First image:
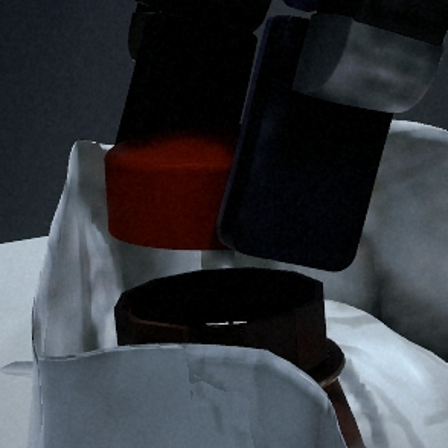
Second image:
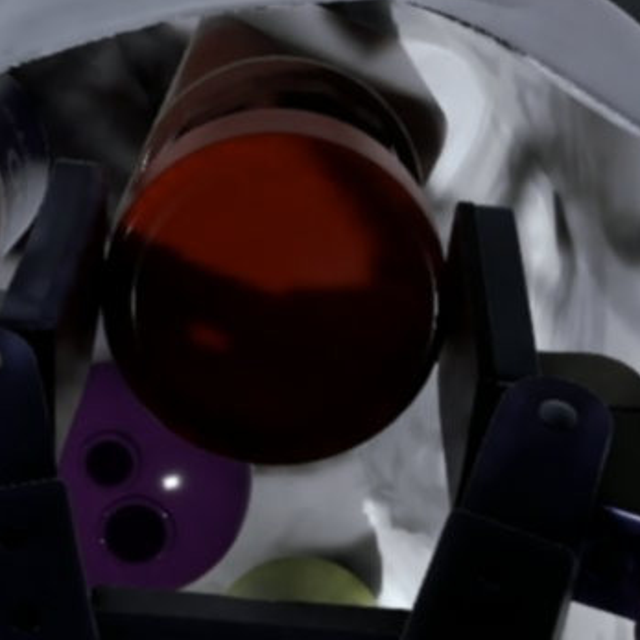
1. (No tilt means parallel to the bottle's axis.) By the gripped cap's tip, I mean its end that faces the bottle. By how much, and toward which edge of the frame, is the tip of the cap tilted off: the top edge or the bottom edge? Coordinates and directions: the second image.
2° toward the top edge
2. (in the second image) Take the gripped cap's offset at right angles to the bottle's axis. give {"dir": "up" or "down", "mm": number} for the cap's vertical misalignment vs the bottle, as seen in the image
{"dir": "down", "mm": 3.7}
